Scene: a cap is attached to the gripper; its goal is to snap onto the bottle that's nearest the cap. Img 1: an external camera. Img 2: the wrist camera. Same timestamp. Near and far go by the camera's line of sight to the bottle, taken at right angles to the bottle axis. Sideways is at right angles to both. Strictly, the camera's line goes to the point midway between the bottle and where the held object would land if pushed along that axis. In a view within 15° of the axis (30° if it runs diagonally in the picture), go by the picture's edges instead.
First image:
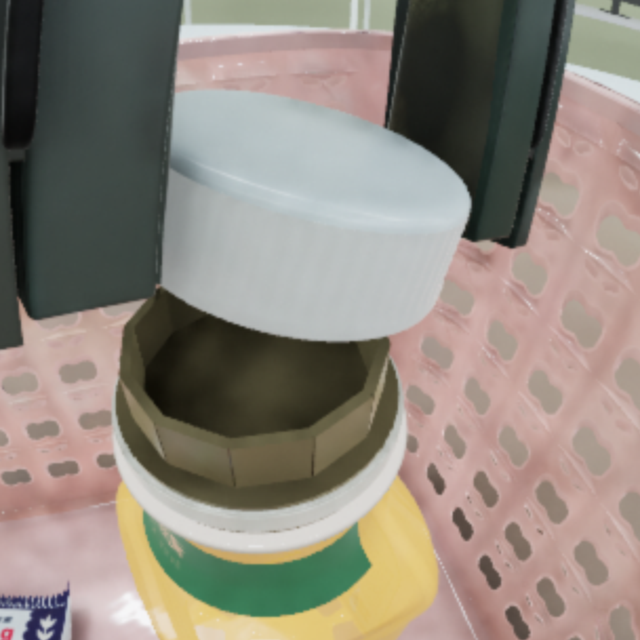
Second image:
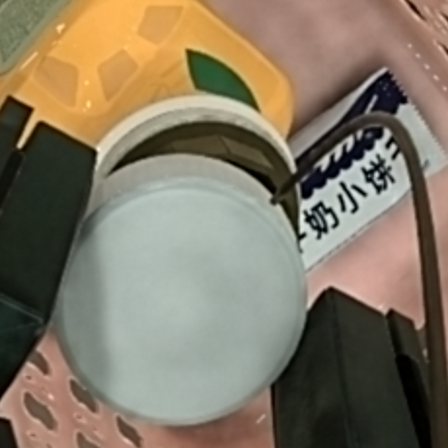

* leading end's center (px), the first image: (283, 236)
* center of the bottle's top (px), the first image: (252, 335)
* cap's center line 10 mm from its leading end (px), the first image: (305, 160)
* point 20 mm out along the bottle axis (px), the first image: (241, 185)
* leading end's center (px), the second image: (177, 274)
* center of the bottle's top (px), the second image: (209, 244)
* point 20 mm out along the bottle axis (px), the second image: (243, 307)
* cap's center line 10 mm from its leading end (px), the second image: (180, 297)
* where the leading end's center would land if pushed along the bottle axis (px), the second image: (164, 245)
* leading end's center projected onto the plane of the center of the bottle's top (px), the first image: (284, 299)

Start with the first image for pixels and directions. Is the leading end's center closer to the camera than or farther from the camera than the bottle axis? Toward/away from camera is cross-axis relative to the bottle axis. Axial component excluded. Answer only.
farther

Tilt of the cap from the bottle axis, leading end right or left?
left

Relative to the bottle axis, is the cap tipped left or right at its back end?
right

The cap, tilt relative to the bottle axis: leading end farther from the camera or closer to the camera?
closer

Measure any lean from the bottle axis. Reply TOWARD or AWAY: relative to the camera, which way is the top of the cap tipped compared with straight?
AWAY

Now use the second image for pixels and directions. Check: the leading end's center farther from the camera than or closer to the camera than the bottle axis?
closer

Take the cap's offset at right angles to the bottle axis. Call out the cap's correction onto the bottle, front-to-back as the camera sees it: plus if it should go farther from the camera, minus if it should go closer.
+3.9 mm
